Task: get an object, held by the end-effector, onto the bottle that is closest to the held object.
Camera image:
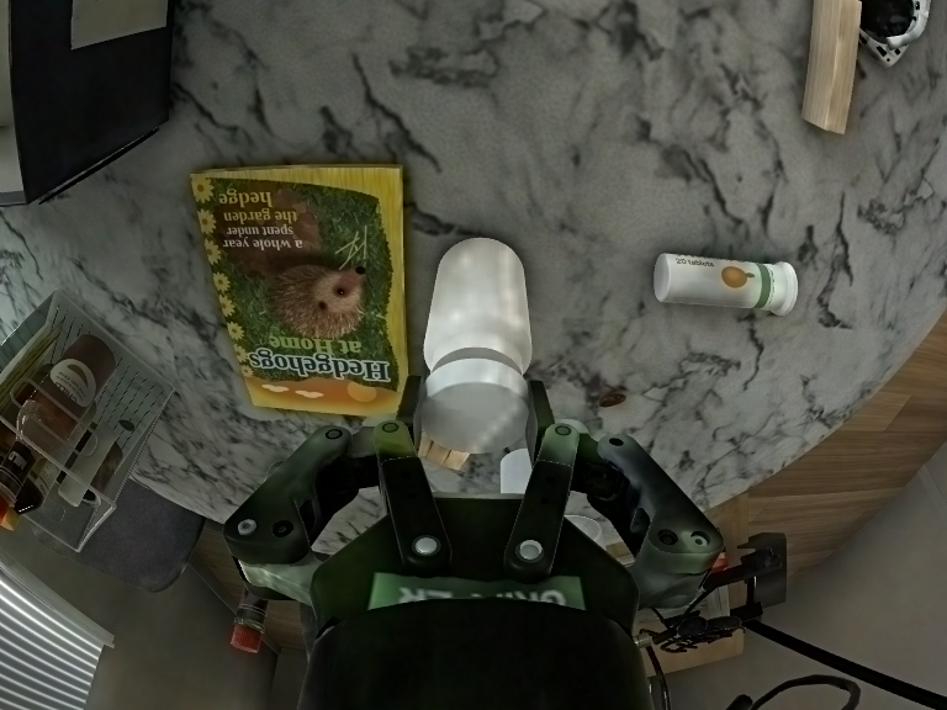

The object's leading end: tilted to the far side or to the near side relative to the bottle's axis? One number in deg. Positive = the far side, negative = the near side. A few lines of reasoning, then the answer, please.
If it were straight, the object would be seen about 46° from end-on
It's seen about 47° from end-on
Its tail end leans 47 - 46 = 1° to the far side, so its leading end points to the near side
Answer: -1
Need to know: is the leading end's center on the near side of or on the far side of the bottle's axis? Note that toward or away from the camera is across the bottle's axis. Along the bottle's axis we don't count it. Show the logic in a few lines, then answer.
Leading end at (475, 398), bottle at (476, 383)
Gap along the axis ≈ 7.0 mm
Pushed straight on, it lands at (475, 386)
Its miss has a component of 3.9 px to the far side
Scale that way ≈ 1.63 px/mm
Offset = 3.9 / 1.63 = 2.4 mm
Answer: Far side
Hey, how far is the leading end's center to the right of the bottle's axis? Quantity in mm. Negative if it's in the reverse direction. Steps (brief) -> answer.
Leading end at (475, 398), bottle at (476, 383)
Gap along the axis ≈ 7.0 mm
Pushed straight on, it lands at (475, 386)
Its miss has a component of 0.4 px left
Scale that way ≈ 2.27 px/mm
Offset = 0.4 / 2.27 = 0.2 mm
Answer: -0.2
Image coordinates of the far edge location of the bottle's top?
(475, 414)
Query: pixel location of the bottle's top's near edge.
(478, 346)
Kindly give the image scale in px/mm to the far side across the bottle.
1.6
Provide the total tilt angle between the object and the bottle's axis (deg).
2°
